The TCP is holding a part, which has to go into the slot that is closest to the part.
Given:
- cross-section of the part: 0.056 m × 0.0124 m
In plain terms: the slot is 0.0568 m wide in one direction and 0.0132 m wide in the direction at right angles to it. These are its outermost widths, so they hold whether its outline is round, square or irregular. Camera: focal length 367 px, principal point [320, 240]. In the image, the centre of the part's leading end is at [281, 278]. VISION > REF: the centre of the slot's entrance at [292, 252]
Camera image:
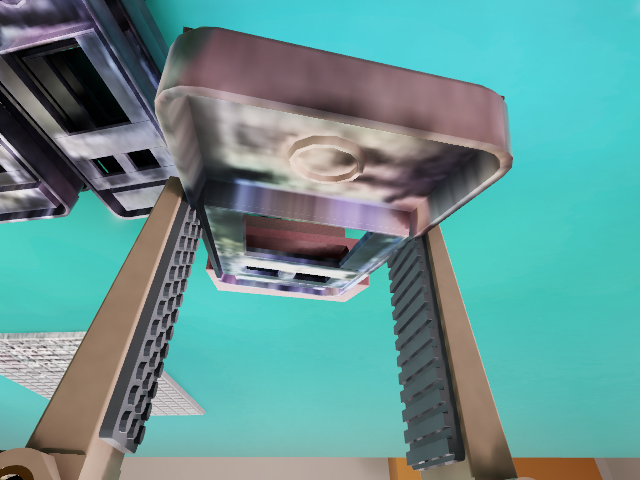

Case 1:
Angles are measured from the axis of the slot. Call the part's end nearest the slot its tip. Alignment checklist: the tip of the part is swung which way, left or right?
left
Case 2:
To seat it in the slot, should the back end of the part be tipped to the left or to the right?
left
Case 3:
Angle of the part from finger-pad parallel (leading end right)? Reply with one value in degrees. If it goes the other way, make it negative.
0.0
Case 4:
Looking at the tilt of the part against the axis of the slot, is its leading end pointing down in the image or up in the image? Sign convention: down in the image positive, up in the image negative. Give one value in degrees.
0.8
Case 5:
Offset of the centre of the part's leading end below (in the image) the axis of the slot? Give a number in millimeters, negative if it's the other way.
13.7
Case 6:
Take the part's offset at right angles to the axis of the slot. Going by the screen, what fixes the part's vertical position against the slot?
Bring it higher
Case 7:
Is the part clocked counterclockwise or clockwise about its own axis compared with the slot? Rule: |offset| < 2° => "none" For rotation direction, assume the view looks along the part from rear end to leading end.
none
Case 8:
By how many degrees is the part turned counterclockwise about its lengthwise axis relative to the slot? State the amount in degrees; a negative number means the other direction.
-1.3
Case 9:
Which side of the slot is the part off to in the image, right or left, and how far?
Left, 5.1 mm
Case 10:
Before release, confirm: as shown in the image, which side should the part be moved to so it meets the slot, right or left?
Right
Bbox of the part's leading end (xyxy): [226, 259, 333, 297]
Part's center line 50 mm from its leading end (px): [293, 247]
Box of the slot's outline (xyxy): [231, 233, 349, 271]
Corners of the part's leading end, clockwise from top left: [230, 259], [333, 273], [331, 297], [226, 284]
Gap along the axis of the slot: 2.4 mm
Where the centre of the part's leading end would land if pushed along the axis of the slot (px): [281, 279]
